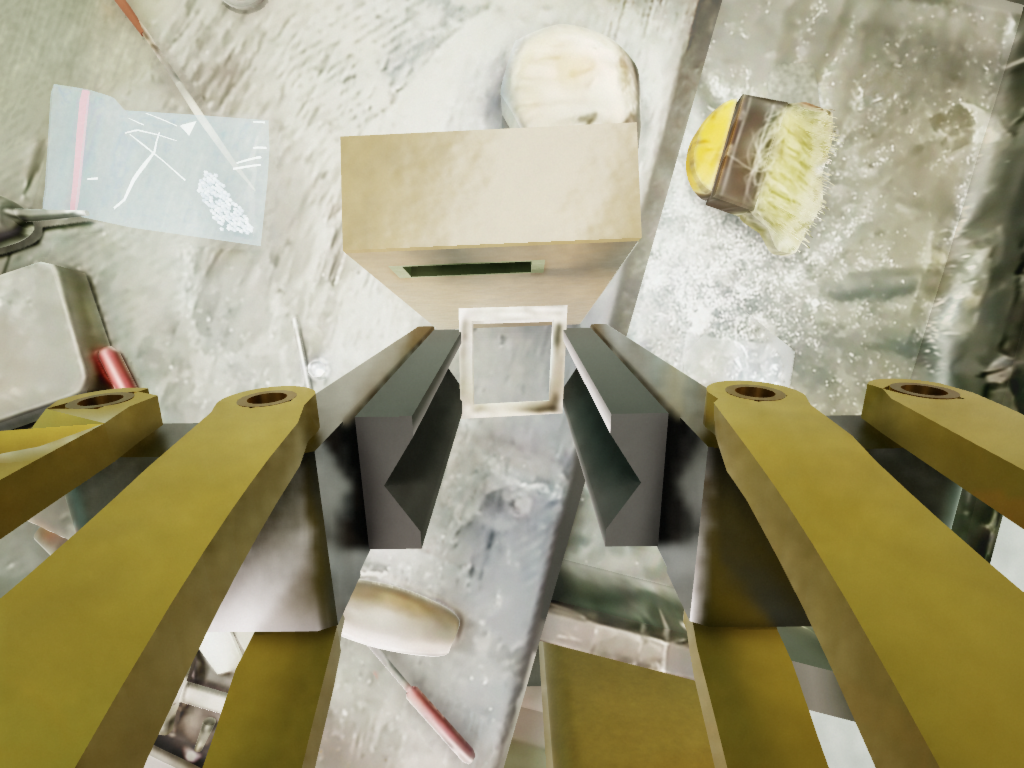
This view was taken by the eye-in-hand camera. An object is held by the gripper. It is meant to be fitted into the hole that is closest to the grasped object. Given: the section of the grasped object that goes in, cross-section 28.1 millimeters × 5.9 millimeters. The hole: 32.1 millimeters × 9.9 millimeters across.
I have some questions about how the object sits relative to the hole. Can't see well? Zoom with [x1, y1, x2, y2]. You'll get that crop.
[370, 200, 740, 570]
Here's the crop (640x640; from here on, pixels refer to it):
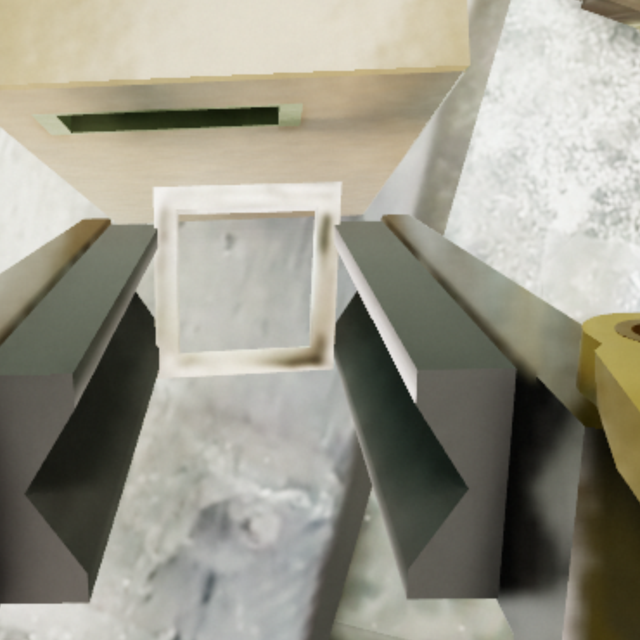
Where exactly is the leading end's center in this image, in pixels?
(247, 187)
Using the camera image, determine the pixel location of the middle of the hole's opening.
(171, 120)
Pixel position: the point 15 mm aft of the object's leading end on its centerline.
(250, 286)
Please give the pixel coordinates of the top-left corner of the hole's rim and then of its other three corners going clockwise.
(55, 115), (279, 106), (278, 124), (71, 133)
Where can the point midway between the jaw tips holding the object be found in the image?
(247, 288)
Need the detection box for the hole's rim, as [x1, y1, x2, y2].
[55, 106, 279, 133]
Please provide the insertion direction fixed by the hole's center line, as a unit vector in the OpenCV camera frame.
[-0.03, -1.00, 0.04]
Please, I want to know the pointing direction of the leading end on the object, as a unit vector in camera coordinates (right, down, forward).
[-0.03, -1.00, 0.00]
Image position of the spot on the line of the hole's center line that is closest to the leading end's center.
(173, 186)
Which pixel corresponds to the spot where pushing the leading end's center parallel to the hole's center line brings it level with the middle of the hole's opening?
(245, 122)
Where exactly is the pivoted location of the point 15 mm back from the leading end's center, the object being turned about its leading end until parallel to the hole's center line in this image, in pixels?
(250, 286)
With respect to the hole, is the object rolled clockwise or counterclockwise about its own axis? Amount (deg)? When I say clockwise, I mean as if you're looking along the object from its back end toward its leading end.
clockwise, 2°
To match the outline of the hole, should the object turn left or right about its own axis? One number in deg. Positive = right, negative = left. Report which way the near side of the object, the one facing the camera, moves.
-2
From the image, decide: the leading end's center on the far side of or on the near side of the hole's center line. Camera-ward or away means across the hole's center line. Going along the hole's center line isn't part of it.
far side
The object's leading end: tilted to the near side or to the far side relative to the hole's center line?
near side
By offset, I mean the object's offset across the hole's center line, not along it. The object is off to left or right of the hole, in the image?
Right
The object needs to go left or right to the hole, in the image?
Left
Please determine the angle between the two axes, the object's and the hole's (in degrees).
2°
